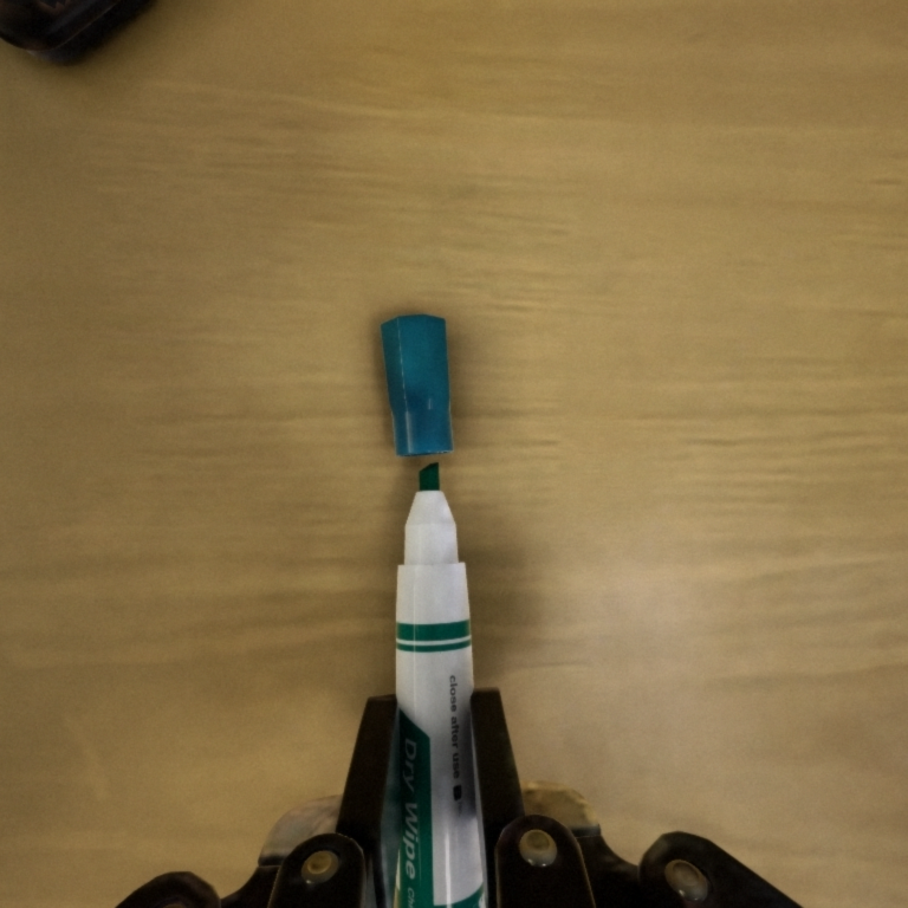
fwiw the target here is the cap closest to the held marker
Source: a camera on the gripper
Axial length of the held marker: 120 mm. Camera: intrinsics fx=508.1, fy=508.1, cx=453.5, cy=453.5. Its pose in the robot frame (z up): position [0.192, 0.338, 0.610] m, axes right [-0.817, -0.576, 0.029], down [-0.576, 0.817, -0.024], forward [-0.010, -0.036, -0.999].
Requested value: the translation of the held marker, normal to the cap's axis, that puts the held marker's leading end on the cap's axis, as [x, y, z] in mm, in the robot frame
[1.0, 0.9, -1.9]
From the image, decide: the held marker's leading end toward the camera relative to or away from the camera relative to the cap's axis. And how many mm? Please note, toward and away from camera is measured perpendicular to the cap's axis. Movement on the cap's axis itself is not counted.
Unclear from this view: probably between 7 mm toward and 23 mm away. I'd look again from closer, or from another side.
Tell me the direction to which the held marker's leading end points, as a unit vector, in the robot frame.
[0.59, -0.79, -0.17]
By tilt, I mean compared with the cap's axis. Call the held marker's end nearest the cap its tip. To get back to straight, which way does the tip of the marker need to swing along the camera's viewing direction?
Toward the camera
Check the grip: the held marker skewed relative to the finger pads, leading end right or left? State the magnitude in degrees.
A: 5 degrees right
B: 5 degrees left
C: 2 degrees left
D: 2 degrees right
D
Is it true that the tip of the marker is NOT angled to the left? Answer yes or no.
yes
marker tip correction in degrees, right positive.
-3
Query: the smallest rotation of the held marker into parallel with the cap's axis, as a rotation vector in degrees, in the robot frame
[-7, -6, 3]
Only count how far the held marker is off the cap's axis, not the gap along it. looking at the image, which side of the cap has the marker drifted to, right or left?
right
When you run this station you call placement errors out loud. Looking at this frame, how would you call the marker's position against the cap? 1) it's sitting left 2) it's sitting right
2
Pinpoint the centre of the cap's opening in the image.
(424, 454)
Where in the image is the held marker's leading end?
(430, 462)
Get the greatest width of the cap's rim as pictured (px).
52 px
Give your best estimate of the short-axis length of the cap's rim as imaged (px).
2 px
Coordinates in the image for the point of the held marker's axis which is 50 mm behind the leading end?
(437, 678)
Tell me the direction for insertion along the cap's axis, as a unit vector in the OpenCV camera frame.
[-0.09, -1.00, 0.04]
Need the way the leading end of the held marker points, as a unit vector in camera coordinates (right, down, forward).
[-0.04, -0.98, 0.20]
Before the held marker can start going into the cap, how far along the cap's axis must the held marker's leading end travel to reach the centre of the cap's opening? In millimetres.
2 mm
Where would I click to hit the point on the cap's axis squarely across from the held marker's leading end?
(425, 462)
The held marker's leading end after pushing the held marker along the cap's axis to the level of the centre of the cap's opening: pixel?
(430, 453)
